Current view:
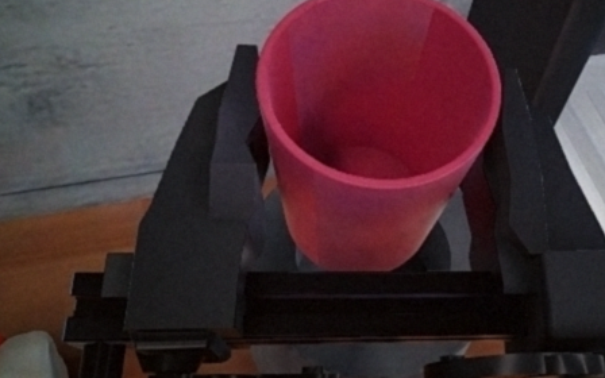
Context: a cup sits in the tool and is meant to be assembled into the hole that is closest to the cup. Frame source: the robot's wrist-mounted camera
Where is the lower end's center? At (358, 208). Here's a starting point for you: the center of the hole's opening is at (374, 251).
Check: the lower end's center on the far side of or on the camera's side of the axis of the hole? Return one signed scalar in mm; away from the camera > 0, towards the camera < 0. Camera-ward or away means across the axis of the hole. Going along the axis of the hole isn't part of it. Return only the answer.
-4
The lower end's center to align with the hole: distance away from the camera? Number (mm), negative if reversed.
+4
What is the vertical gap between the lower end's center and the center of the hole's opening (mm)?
25 mm
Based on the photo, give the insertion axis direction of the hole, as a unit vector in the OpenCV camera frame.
[-0.17, 0.63, 0.75]
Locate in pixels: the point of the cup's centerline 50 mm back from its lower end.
(378, 91)
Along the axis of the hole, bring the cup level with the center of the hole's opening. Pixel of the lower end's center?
(348, 258)
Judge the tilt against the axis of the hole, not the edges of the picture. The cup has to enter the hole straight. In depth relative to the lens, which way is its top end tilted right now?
Toward the lens
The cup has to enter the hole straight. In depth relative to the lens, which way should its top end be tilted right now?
Away from the lens
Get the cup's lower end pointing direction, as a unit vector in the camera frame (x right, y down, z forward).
[-0.14, 0.52, 0.84]
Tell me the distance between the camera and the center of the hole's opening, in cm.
18.9 cm
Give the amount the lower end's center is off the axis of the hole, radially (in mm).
7 mm
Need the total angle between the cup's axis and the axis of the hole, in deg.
8 deg
